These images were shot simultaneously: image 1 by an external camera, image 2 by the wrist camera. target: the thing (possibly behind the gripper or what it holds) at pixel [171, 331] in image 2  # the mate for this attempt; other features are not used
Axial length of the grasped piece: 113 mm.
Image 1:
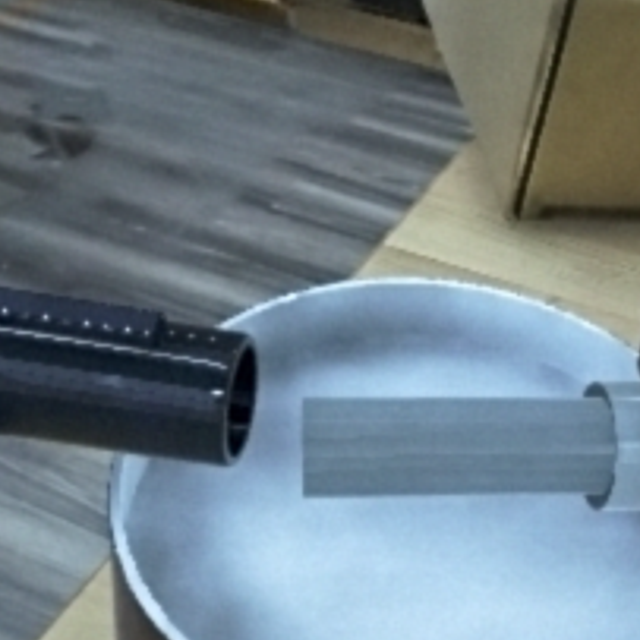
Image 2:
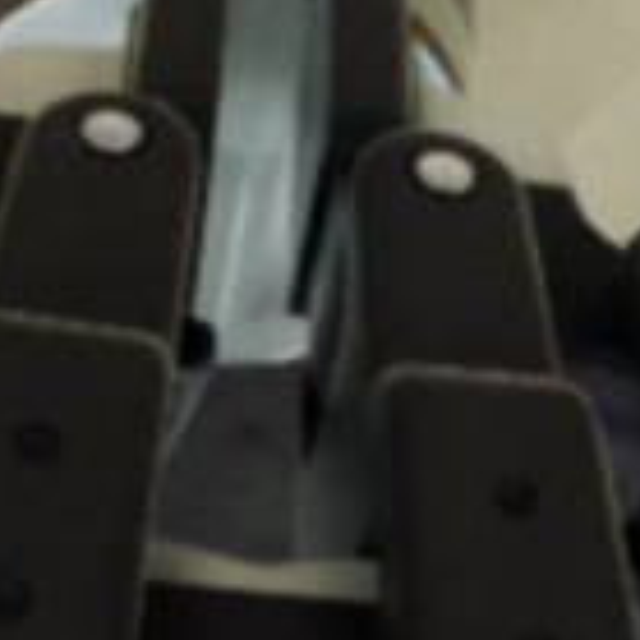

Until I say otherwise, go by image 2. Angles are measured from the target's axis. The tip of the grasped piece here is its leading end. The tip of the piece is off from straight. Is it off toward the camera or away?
away
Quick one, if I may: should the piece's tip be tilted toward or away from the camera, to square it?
Toward
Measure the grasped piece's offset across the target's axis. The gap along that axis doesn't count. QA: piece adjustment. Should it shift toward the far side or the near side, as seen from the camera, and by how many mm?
Near side, 2.1 mm
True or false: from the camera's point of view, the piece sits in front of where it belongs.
False
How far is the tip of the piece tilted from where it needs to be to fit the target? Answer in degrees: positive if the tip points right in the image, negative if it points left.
+11°
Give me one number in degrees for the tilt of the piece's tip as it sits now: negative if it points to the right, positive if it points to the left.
-11°
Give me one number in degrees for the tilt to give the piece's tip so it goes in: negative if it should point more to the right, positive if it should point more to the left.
+11°
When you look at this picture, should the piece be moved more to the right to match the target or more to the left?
left
